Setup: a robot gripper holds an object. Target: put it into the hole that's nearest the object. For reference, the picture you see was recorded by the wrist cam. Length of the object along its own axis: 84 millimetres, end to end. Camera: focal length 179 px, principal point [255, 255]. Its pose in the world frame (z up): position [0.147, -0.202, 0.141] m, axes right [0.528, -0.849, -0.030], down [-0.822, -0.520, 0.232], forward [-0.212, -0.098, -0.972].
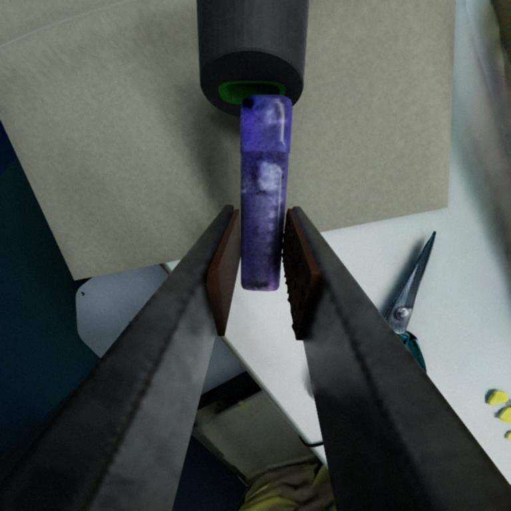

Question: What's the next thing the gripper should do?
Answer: Swing the object's tail end 5 deg to the near side, pivoting on its leading end. Shift the object 5.9 mm left and 1.9 mm to the far side. Then slide it straight in.
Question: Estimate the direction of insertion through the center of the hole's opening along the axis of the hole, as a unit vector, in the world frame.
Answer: [0.86, 0.51, 0.00]
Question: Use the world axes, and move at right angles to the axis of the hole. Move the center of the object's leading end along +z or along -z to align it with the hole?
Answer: -z
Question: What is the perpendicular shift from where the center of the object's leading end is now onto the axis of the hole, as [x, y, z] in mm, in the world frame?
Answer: [-3.0, 5.1, -1.7]
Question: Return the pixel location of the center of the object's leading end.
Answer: [266, 100]
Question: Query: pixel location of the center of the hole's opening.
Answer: [252, 93]
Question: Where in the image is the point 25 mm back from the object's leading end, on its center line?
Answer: [264, 169]
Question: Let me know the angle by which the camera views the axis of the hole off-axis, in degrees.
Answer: 61
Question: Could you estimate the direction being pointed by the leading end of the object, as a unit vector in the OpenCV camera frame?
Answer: [0.02, -0.95, -0.32]
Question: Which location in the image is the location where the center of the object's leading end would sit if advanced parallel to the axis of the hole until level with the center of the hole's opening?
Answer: [267, 90]
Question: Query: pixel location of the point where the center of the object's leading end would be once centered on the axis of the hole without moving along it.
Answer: [251, 102]
